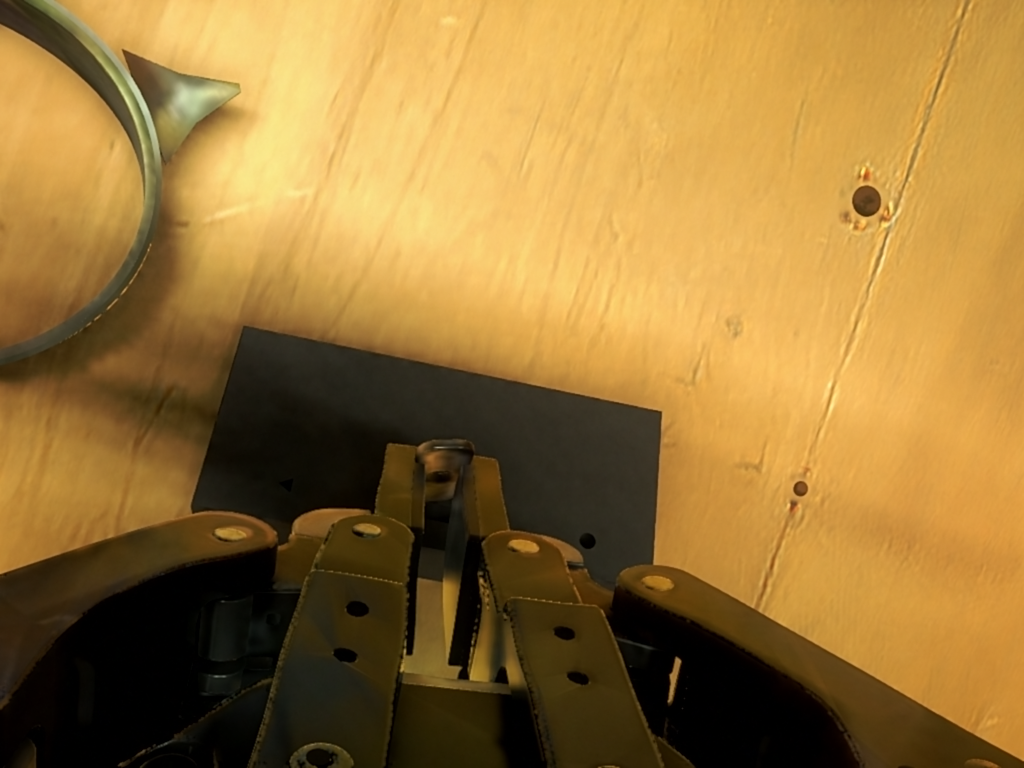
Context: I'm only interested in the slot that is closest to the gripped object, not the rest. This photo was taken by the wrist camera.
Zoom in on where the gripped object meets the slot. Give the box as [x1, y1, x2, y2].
[360, 420, 510, 570]
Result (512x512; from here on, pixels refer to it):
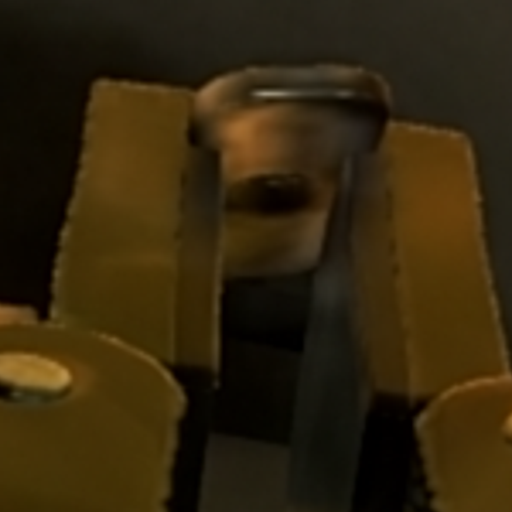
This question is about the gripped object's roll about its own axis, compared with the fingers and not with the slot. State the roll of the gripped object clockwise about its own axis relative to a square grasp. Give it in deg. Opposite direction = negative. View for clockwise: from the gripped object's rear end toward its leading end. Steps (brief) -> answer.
Across its leading end, its midline runs from (166, 266) to (317, 260)
Square in the fingers, that would run from (167, 253) to (317, 273)
So it's rolled about 10° anticlockwise
Final answer: -10
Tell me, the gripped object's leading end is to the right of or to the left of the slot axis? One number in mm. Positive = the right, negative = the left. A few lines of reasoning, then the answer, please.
Leading end at (242, 263), slot at (273, 318)
Gap along the axis ≈ 6.7 mm
Pushed straight in, it lands at (228, 304)
Its miss has a component of 47.6 px to the left
Scale that way ≈ 17.31 px/mm
Offset = 47.6 / 17.31 = 2.7 mm
Final answer: -2.7
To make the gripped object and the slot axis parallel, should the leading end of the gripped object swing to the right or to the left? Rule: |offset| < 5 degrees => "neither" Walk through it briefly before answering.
Leading end at (242, 263)
20 mm back along its center line: (288, 126)
If it were straight, that would be at (291, 126)
The difference has a component of 3.3 px to the left
At about 19.63 px/mm, that's 3.3 / 19.63 = 0.2 mm
Its rear end leans asin(0.2 / 20) = 1° that way, so its leading end points to the right
Final answer: neither
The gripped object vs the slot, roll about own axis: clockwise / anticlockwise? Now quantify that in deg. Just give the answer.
anticlockwise, 13 degrees
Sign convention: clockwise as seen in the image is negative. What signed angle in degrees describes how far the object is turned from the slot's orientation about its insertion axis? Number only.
13
